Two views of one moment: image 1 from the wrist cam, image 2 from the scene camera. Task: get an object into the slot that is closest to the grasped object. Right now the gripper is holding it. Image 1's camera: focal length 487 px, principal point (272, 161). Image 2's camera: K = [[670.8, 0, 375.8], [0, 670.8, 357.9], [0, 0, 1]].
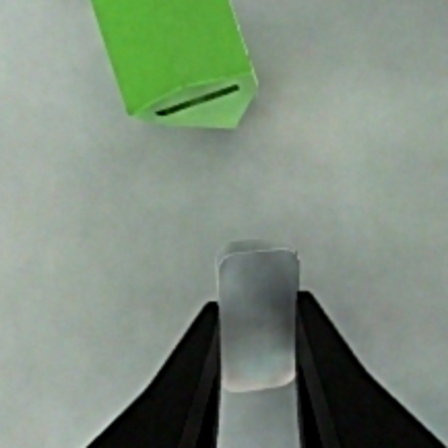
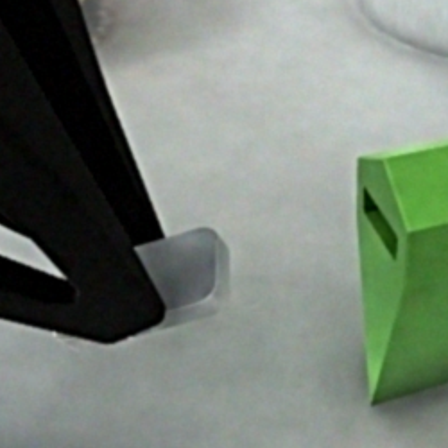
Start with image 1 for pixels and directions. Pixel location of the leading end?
(257, 244)
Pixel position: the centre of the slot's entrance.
(198, 100)
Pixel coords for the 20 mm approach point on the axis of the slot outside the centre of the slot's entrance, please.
(227, 189)
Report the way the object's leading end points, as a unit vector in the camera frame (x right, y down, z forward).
[0.01, -0.95, -0.32]
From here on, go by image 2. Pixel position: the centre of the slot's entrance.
(379, 223)
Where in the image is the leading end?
(224, 266)
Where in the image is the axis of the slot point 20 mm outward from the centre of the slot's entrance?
(286, 244)
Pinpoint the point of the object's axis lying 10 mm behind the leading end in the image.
(178, 279)
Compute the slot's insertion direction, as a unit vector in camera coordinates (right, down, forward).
[0.93, -0.26, 0.27]
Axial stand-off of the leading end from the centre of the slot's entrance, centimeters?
3.3 cm
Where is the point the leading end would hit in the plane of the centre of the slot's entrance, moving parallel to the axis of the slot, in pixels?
(383, 229)
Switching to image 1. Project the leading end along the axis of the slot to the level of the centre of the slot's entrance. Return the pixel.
(208, 97)
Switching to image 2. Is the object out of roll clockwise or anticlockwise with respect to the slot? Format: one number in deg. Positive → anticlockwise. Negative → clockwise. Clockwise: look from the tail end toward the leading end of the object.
-10.4
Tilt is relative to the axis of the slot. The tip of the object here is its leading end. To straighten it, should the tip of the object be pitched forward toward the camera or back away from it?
The tip should be pitched back away from the camera.
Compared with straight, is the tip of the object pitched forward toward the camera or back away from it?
The tip is pitched forward toward the camera.
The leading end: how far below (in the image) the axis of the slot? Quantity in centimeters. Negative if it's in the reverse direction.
+0.1
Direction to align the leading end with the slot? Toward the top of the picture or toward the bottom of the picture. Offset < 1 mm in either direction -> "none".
Up
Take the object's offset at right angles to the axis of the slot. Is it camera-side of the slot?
Yes.
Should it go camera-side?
No.
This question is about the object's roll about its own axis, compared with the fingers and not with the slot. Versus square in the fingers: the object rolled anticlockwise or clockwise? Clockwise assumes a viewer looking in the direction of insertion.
Clockwise
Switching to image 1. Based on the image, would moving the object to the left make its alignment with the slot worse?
No
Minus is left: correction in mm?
-2 mm
